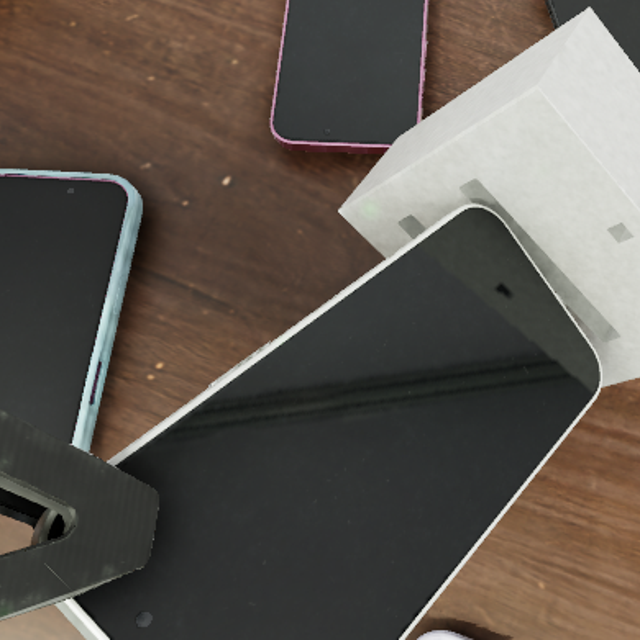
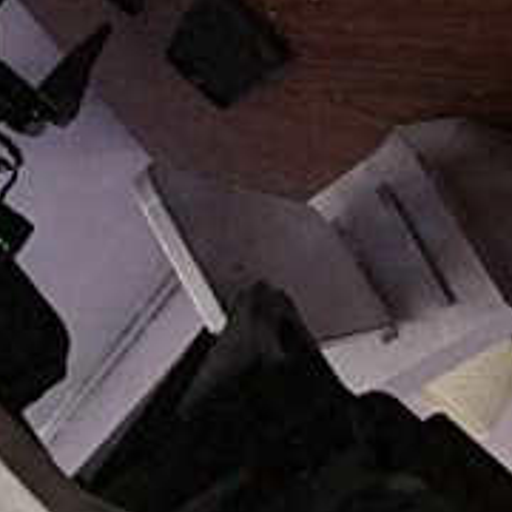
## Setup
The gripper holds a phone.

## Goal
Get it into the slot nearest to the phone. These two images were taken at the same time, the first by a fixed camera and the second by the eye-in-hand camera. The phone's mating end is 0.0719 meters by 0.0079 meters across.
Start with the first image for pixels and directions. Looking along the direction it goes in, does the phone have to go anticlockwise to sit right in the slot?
No
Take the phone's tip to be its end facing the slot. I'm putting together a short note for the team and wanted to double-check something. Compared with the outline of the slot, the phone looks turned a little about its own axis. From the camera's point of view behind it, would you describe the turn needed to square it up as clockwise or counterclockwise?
Clockwise
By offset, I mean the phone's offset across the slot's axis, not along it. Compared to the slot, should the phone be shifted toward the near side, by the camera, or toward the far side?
Toward the near side, 1.8 mm.
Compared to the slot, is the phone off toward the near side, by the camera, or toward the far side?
Toward the far side, 1.8 mm.
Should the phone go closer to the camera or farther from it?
Closer
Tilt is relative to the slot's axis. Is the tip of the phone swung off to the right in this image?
Yes.
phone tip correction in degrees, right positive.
-13.8
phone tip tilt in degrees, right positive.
13.8
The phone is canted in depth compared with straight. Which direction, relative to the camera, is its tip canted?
Away from the camera
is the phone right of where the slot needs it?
yes
